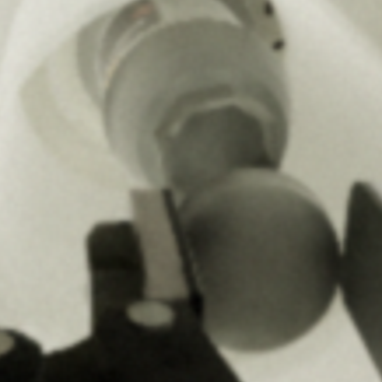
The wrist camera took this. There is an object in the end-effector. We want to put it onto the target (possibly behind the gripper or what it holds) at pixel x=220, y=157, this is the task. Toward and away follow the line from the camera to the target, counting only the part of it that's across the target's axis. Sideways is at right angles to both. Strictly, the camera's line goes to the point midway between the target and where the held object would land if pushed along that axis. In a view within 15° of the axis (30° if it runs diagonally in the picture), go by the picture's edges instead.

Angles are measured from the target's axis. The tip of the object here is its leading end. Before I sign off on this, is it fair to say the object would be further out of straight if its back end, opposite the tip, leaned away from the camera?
No

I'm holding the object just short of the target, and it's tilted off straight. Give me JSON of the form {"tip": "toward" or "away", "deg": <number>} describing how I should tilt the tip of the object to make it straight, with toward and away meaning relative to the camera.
{"tip": "toward", "deg": 9}

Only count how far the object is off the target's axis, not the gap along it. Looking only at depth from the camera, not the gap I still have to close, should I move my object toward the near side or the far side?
Toward the near side.
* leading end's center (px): (248, 257)
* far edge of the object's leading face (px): (282, 331)
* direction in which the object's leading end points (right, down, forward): [0.06, -0.26, 0.97]
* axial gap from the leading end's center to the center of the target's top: 29.1 mm
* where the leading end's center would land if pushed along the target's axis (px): (216, 183)
